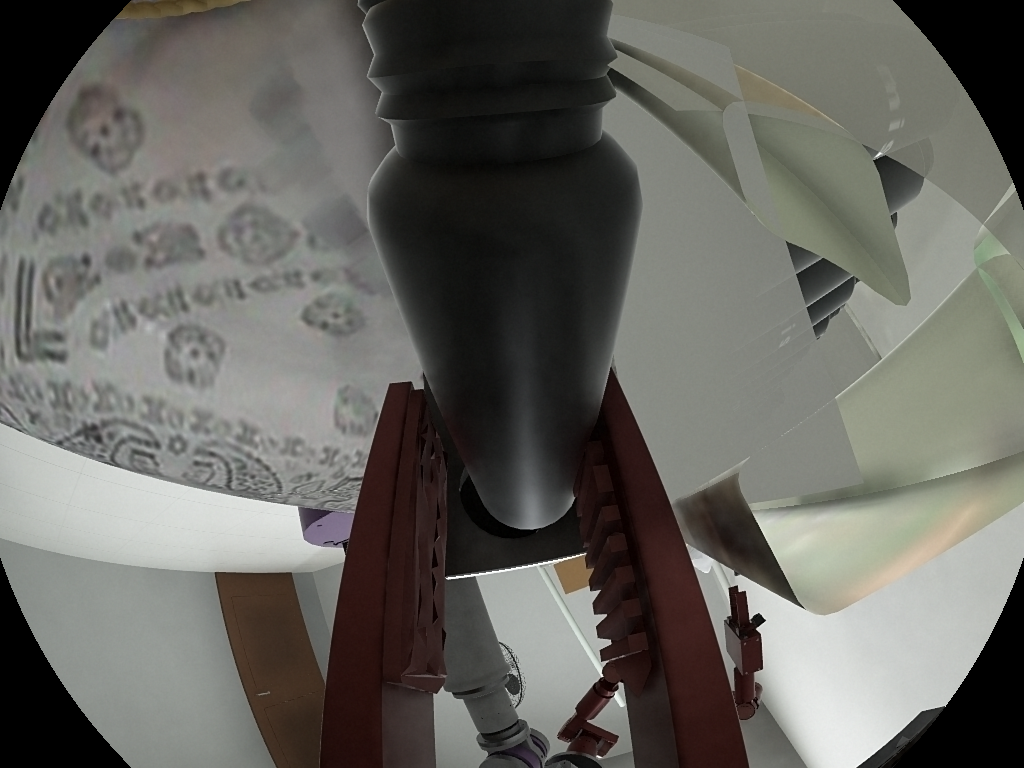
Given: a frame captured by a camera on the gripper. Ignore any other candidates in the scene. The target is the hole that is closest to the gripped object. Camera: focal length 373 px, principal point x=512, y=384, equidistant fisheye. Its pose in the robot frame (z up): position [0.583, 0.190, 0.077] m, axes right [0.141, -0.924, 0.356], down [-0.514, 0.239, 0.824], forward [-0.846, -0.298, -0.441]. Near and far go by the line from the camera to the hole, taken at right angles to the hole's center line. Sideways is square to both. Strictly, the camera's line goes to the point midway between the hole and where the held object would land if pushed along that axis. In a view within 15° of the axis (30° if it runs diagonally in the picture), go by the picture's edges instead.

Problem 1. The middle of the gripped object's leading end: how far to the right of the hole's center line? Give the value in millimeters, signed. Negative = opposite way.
3.0

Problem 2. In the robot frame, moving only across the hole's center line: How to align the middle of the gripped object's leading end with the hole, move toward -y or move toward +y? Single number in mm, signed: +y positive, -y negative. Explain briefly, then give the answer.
Move to the right ≈ -3.0 mm, along [0.00, -0.63, 0.78]
Move away from the viewer ≈ -2.0 mm, along [0.00, -0.78, -0.63]
y: -3.0 × -0.63 + -2.0 × -0.78 = 3.4 mm
Final answer: 3.4

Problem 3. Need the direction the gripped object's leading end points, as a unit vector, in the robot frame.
[-0.98, -0.17, 0.13]

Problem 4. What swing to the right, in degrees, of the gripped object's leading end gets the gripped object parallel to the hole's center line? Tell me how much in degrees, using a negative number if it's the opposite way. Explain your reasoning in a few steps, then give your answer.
Leading end at x=528, y=483
50 mm back along its center line: x=517, y=338
If it were straight, that would be at x=604, y=362
The difference has a component of 88.1 px to the left
At about 8.46 px/mm, that's 88.1 / 8.46 = 10.4 mm
Its back end leans asin(10.4 / 50) = 12° that way, so its leading end points to the right
Final answer: -12

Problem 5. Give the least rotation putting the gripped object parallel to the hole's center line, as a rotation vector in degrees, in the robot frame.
[0, -8, -10]

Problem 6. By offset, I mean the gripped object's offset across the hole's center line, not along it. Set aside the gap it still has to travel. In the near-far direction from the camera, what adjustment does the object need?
Move it nearer the camera.
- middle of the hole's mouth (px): x=510, y=488
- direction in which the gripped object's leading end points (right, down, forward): [0.06, 0.57, 0.82]
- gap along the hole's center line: 4.5 mm
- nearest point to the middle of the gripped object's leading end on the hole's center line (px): x=513, y=483
